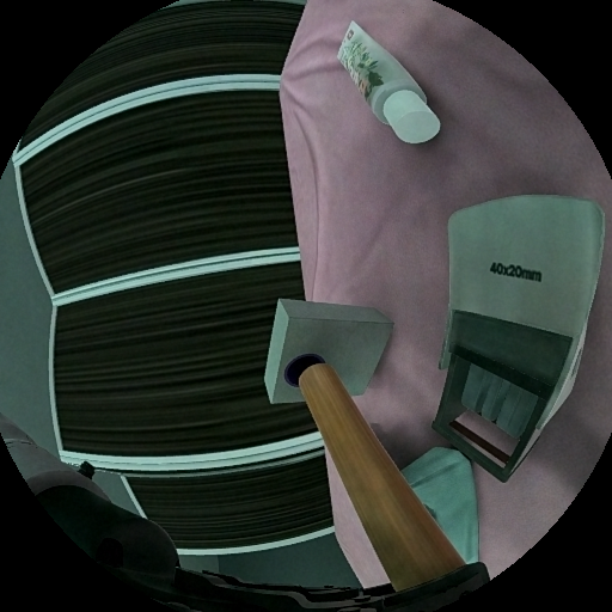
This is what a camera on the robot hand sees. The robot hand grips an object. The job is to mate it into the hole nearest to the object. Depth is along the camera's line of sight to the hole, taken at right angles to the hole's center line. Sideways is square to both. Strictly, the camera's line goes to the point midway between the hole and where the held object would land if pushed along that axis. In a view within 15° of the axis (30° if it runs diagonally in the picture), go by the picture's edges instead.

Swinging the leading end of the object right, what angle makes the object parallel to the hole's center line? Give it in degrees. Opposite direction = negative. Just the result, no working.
-1
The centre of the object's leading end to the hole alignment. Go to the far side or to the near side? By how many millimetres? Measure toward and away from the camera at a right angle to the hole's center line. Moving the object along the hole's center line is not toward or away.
far side, 1.9 mm
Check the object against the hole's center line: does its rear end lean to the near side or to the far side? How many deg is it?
near side, 1 degree
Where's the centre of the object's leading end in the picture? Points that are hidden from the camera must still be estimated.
x=316, y=377
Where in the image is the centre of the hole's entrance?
x=305, y=371
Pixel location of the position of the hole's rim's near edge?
x=298, y=358
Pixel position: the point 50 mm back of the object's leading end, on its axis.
x=346, y=433
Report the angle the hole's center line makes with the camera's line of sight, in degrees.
45 degrees
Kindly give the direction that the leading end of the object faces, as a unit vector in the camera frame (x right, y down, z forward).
[-0.29, -0.40, 0.87]
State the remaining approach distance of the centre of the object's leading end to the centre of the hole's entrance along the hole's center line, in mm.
12.3 mm
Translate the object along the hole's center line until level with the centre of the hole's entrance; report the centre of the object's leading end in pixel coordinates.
x=310, y=366
